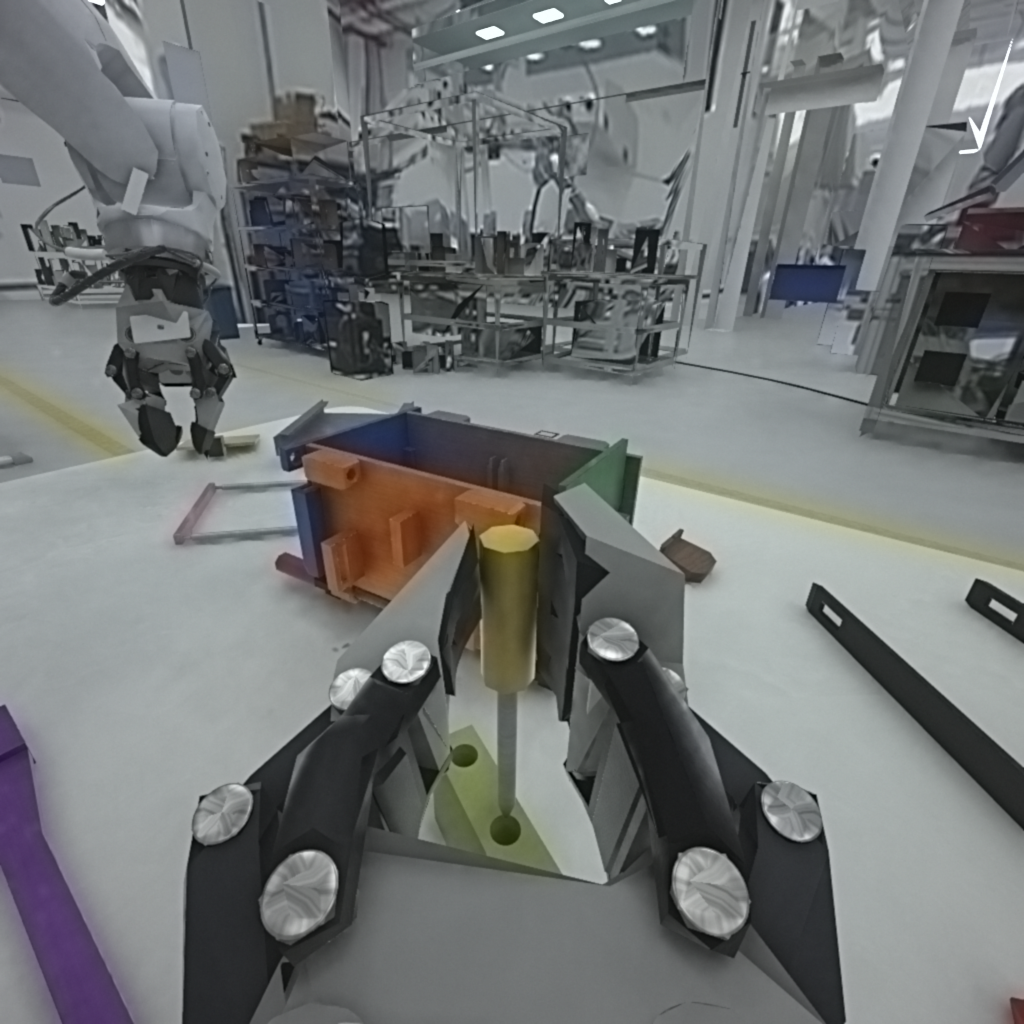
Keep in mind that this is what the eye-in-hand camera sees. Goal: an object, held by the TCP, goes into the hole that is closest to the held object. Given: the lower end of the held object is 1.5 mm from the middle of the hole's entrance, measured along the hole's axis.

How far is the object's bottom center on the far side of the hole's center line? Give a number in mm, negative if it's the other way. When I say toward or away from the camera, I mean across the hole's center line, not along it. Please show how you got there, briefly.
Bottom at [506, 815], hole at [505, 829]
Gap along the axis ≈ 1.5 mm
Pushed straight in, it lands at [506, 818]
Its miss has a component of 11.1 px further from the camera
Scale that way ≈ 2.98 px/mm
Offset = 11.1 / 2.98 = 3.7 mm
Answer: 3.7

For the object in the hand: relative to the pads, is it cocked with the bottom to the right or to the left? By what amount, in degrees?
left, 1°

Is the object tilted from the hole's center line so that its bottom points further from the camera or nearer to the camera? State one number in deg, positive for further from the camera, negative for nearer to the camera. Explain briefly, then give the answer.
Bottom at [506, 815]
50 mm back along its center line: [507, 702]
If it were straight, that would be at [510, 704]
The difference has a component of 2.2 px further from the camera
At about 2.65 px/mm, that's 2.2 / 2.65 = 0.8 mm
Its top leans asin(0.8 / 50) = 1° that way, so its bottom points nearer to the camera
Answer: -1

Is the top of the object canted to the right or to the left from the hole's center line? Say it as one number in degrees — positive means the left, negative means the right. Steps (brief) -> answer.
Bottom at [506, 815]
50 mm back along its center line: [507, 702]
If it were straight, that would be at [510, 704]
The difference has a component of 2.8 px to the left
At about 3.45 px/mm, that's 2.8 / 3.45 = 0.8 mm
Its top leans asin(0.8 / 50) = 1° that way, so its bottom points to the right
Answer: 1
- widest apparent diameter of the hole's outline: 32 px
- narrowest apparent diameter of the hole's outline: 31 px
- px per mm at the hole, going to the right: 3.1
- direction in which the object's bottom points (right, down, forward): [-0.01, 0.91, 0.42]
